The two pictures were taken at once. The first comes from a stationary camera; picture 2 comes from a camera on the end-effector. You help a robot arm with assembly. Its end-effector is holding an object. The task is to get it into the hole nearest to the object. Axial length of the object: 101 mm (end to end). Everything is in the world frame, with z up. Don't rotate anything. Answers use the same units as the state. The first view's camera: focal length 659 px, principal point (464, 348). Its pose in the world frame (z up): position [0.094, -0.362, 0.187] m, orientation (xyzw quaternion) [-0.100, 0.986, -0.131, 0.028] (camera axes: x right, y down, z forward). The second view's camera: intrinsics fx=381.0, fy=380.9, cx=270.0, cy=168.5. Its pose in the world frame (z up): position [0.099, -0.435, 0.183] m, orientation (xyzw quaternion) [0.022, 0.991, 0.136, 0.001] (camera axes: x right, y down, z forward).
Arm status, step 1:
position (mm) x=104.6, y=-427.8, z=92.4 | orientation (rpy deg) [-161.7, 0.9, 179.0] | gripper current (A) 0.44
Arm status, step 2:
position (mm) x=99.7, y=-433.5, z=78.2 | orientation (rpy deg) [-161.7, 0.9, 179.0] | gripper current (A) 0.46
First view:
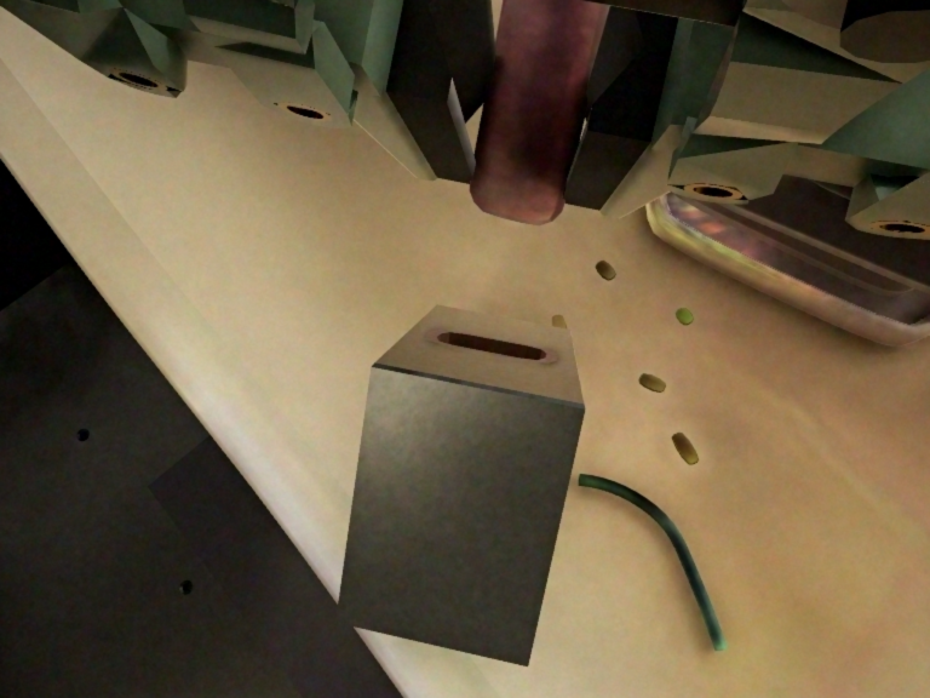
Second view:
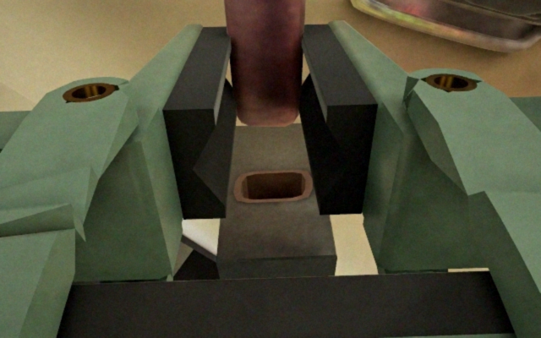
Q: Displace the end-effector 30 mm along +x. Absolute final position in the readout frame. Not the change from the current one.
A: x=129.7, y=-433.5, z=78.2
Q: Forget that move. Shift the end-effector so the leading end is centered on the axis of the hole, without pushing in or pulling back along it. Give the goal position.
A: x=99.5, y=-432.3, z=80.5
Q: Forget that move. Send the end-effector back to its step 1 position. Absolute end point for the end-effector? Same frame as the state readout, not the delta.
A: x=104.6, y=-427.8, z=92.4
